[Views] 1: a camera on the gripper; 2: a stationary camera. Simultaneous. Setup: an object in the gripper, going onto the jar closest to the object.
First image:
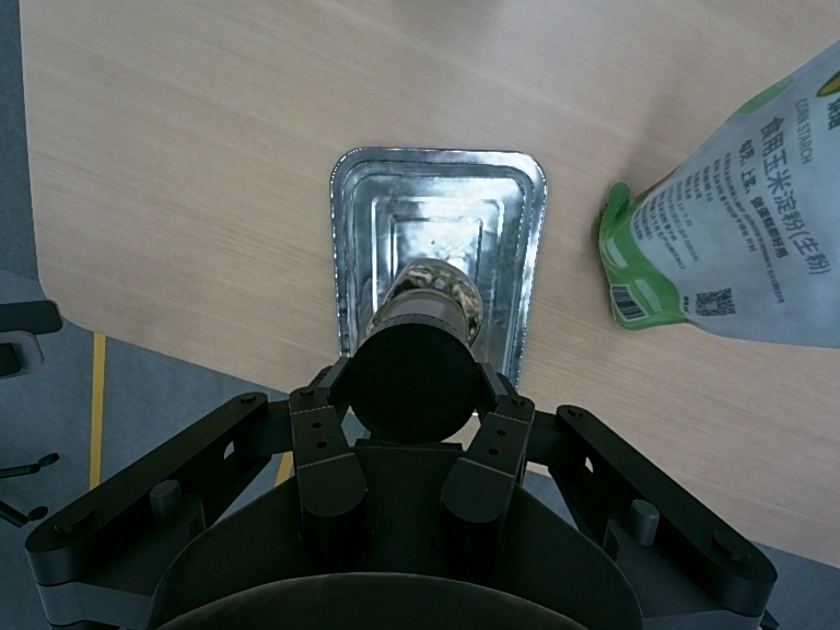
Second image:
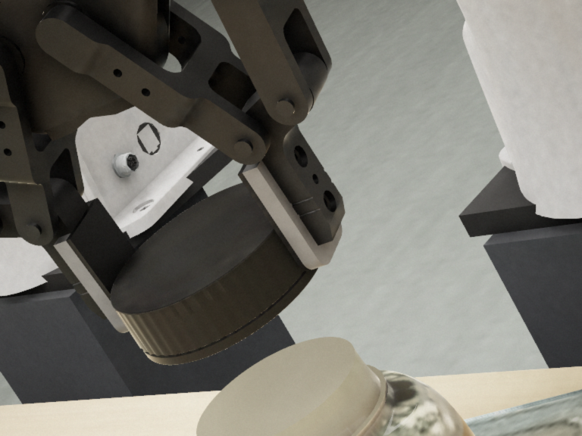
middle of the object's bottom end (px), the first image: (414, 371)
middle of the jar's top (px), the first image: (422, 341)
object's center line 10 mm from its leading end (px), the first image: (414, 379)
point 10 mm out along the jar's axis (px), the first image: (422, 347)
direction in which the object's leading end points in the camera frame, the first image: [0.01, -0.22, 0.97]
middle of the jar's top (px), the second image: (274, 391)
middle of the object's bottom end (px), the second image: (233, 293)
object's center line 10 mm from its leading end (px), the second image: (216, 268)
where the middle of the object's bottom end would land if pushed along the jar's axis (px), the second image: (287, 382)
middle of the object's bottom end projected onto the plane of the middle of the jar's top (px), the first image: (416, 345)
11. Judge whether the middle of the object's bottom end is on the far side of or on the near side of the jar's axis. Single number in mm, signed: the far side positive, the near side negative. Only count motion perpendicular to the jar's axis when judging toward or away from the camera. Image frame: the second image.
0.7
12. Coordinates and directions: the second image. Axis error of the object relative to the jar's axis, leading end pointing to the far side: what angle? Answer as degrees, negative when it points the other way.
3.5
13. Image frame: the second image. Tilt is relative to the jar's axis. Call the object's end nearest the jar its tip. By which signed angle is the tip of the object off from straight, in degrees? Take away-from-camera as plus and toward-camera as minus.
+3.5°
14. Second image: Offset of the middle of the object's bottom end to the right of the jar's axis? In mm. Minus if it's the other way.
4.6
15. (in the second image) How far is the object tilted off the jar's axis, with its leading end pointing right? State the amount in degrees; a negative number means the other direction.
3.3
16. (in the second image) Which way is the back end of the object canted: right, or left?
It's canted left.
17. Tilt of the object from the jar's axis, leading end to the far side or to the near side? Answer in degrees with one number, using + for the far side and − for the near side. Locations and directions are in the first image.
4.8
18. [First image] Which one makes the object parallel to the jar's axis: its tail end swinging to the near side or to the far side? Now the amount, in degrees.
4.8° to the far side
